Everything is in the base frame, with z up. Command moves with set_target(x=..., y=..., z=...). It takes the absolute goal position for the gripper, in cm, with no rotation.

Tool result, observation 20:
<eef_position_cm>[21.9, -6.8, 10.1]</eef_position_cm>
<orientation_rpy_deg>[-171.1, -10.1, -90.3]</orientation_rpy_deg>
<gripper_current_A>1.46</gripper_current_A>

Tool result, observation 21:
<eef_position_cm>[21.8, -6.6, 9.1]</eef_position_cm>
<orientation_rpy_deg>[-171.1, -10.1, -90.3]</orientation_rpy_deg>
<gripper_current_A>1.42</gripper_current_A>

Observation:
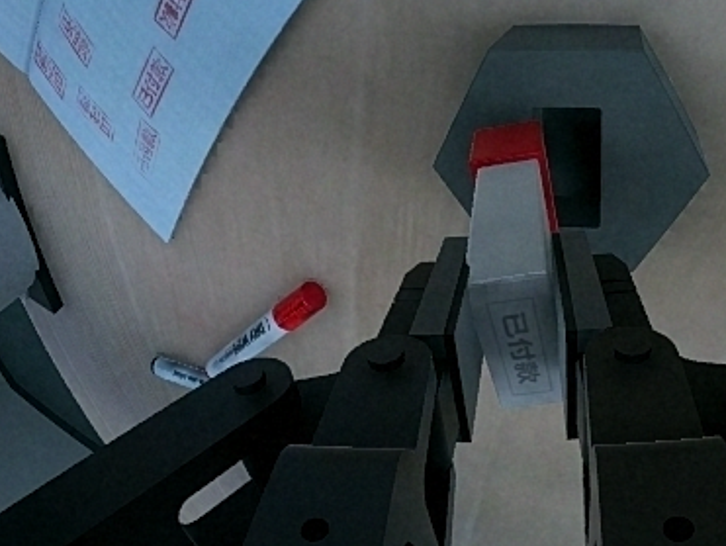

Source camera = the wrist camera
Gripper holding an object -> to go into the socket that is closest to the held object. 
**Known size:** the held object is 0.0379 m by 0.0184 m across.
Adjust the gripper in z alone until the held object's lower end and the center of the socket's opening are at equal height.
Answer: set_target(x=21.8, y=-6.6, z=8.5)

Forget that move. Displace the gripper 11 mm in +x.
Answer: set_target(x=22.9, y=-6.6, z=9.1)
